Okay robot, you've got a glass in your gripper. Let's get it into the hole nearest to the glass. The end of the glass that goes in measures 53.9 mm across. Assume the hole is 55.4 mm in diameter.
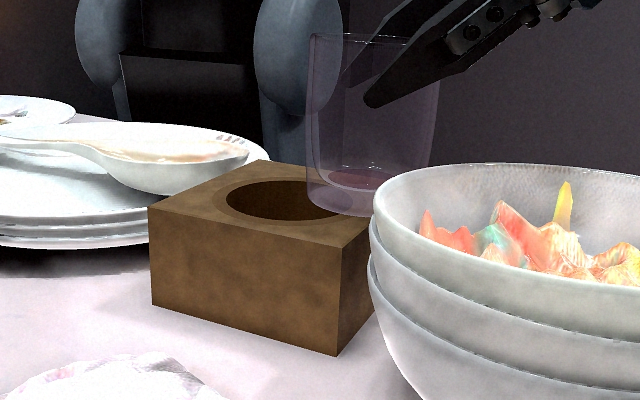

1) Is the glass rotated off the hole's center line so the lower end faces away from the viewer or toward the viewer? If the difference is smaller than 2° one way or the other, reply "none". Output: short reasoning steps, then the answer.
If it were straight, the glass would be seen about 72° from end-on
It's seen about 73° from end-on
Its rear end leans 73 - 72 = 1° away from the viewer, so its lower end points toward the viewer
So: none

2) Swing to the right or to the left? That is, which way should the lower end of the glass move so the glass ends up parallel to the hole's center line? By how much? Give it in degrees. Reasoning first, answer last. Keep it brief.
Lower end at (362, 199)
50 mm back along its center line: (372, 85)
If it were straight, that would be at (369, 85)
The difference has a component of 3.1 px to the right
At about 2.41 px/mm, that's 3.1 / 2.41 = 1.3 mm
Its rear end leans asin(1.3 / 50) = 1° that way, so its lower end points to the left
So: Right, 1°

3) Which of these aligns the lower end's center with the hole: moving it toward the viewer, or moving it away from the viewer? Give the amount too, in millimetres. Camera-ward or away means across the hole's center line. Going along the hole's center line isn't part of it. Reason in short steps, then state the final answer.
Lower end at (362, 199), hole at (289, 198)
Gap along the axis ≈ 0.7 mm
Pushed straight in, it lands at (362, 201)
Its miss has a component of 0.6 px away from the viewer
Scale that way ≈ 0.72 px/mm
Offset = 0.6 / 0.72 = 0.8 mm
So: Toward, 0.8 mm
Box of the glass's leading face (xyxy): [307, 183, 418, 218]
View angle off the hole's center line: 72°
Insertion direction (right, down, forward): [-0.04, 0.95, 0.32]
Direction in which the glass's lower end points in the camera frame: [-0.06, 0.95, 0.31]
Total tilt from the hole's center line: 2°
